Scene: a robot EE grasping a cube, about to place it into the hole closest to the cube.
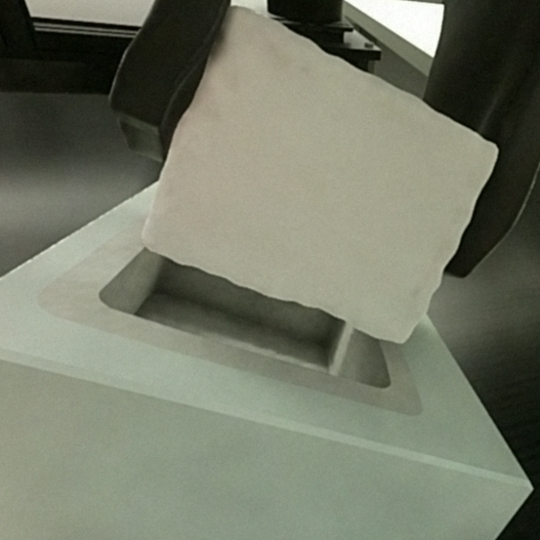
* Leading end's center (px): [286, 268]
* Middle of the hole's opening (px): [270, 289]
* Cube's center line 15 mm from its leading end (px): [328, 176]
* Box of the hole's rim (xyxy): [88, 213, 398, 395]
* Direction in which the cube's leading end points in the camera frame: [-0.43, 0.88, 0.19]
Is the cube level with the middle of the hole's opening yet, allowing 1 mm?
No
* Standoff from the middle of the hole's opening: 0.5 cm
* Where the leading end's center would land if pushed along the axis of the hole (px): [274, 296]
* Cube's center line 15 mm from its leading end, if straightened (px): [328, 176]
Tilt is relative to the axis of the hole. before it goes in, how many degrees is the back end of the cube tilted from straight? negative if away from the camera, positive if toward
-4.7°
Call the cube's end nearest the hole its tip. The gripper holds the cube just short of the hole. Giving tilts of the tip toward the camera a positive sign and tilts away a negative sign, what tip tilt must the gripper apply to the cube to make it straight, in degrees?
-4.7°
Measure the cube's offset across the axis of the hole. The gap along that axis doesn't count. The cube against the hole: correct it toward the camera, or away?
away
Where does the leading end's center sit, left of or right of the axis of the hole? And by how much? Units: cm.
0.1 cm right
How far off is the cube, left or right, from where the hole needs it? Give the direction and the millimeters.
1 mm right
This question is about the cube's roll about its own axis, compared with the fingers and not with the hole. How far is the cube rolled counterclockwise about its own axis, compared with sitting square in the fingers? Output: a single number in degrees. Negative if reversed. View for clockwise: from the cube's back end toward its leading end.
-7.0
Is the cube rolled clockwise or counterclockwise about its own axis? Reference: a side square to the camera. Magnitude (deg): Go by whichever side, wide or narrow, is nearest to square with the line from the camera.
6.9 deg counterclockwise
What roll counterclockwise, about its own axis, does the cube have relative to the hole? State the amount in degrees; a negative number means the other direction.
-1.0
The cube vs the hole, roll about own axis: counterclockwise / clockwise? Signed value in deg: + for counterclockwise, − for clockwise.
-1.0
